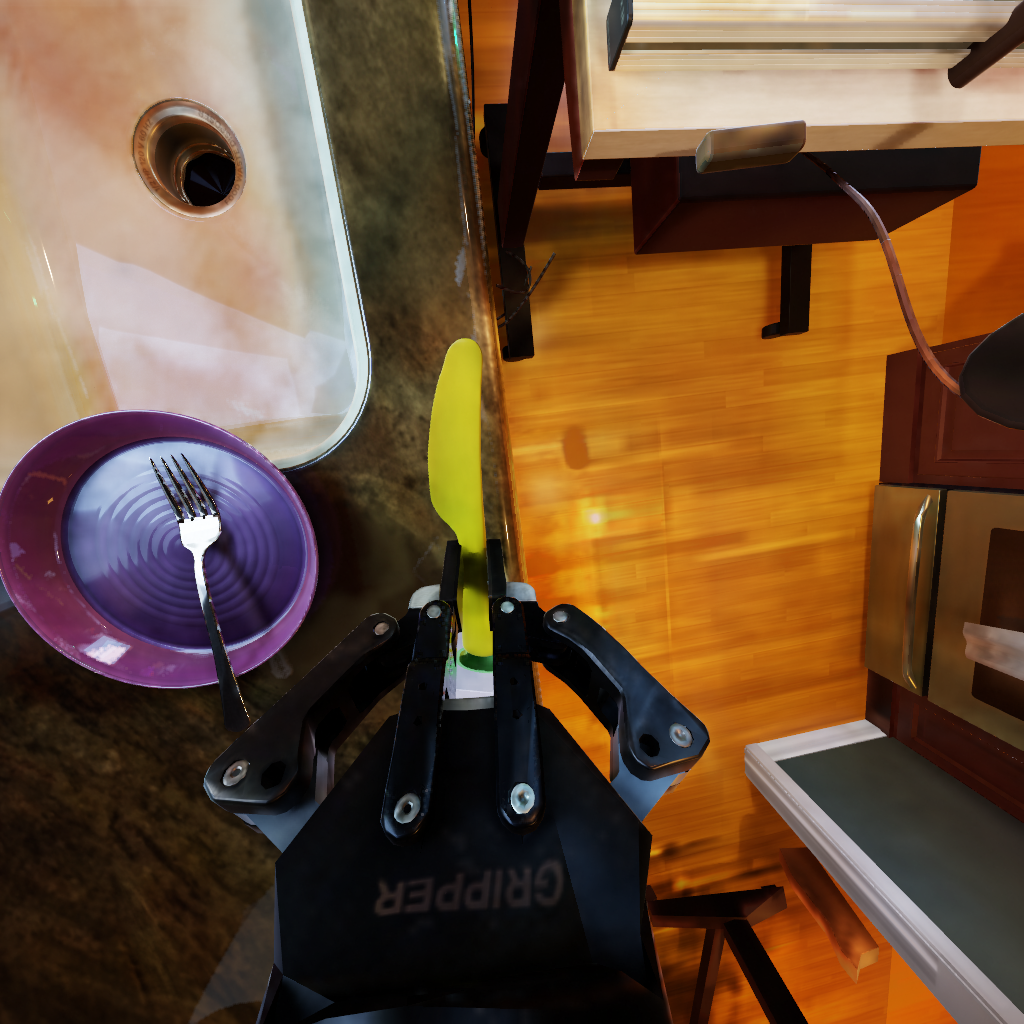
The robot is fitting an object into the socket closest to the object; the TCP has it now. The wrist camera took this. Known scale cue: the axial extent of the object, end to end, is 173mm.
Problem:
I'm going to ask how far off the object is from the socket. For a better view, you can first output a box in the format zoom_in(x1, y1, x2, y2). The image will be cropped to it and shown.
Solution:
zoom_in(390, 530, 560, 700)
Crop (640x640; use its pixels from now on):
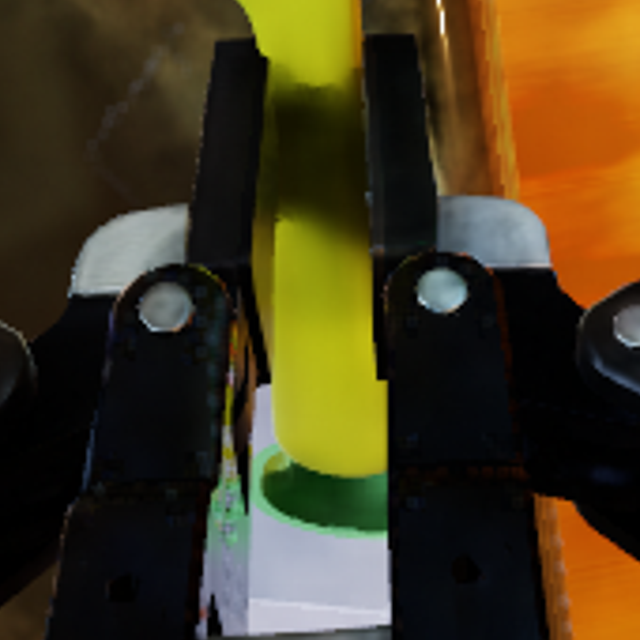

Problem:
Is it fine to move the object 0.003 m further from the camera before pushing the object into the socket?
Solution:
Not yet. That move goes the wrong way. Swing the object's rear end 8 deg to the right, pivoting on its leading end. Move the object 0.003 m nearer to the camera. Then slide it straight in.
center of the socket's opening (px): (352, 486)
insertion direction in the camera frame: [-0.13, 0.81, 0.57]
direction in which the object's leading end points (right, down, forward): [0.00, 0.83, 0.56]
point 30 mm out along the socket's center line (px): (368, 369)
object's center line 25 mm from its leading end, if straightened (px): (364, 371)
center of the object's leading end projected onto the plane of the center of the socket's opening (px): (350, 468)
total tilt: 8 deg
